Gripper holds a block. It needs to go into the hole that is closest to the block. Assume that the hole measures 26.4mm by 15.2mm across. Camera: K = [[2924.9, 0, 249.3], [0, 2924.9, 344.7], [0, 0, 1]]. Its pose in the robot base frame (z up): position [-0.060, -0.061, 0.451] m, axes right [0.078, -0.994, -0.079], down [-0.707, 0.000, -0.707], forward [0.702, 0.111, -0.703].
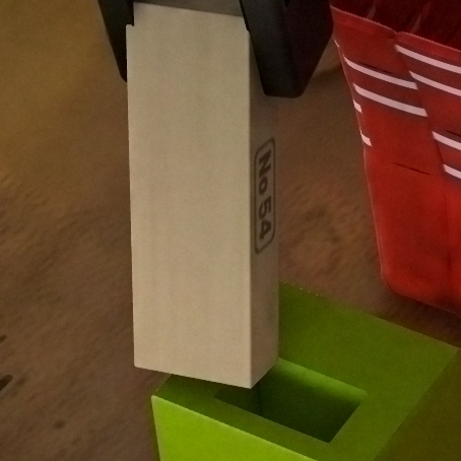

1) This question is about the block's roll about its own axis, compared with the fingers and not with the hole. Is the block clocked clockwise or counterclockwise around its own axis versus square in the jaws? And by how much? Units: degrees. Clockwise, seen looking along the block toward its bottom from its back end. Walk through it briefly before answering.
Across its bottom, its midline runs from (148, 353) to (265, 375)
Square in the fingers, that would run from (148, 353) to (266, 374)
So it's rolled about 1° clockwise
Answer: Clockwise, 1°
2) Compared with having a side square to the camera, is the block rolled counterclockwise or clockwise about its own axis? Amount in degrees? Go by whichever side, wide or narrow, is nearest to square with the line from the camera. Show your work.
Across its bottom, its midline runs from (148, 353) to (265, 375)
Square to the camera, that would run from (142, 364) to (270, 363)
So it's rolled about 25° clockwise
Answer: Clockwise, 25°
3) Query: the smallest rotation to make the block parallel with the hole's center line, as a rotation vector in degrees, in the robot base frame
[-2, -20, 0]
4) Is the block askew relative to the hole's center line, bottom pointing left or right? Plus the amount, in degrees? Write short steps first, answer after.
Bottom at (206, 364)
50 mm back along its center line: (203, 122)
If it were straight, that would be at (182, 170)
The difference has a component of 25.9 px right
At about 5.44 px/mm, that's 25.9 / 5.44 = 4.8 mm
Its back end leans asin(4.8 / 50) = 6° that way, so its bottom points left
Answer: Left, 6°
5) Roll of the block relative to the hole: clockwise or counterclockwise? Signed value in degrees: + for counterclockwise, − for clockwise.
9
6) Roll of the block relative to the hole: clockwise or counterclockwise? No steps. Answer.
Counterclockwise
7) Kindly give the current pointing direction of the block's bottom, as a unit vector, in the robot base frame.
[-0.33, 0.04, -0.94]
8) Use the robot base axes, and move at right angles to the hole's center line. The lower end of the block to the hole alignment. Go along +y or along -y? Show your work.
Move right ≈ 15.5 mm, along [0.16, -0.99, 0.00]
Move farther from the camera ≈ -5.1 mm, along [0.99, 0.16, 0.00]
y: 15.5 × -0.99 + -5.1 × 0.16 = -16.2 mm
Answer: -y
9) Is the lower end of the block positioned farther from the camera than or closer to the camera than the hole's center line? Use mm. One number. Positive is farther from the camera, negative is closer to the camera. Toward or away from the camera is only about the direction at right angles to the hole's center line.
5.1
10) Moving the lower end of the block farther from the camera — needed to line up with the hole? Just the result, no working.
No
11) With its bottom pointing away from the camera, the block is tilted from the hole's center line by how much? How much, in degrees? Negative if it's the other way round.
-19
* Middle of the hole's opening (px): (290, 394)
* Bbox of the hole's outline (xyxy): [212, 347, 369, 443]
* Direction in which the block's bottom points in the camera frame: [0.01, 0.90, 0.43]
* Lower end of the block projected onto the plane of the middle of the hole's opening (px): (209, 384)
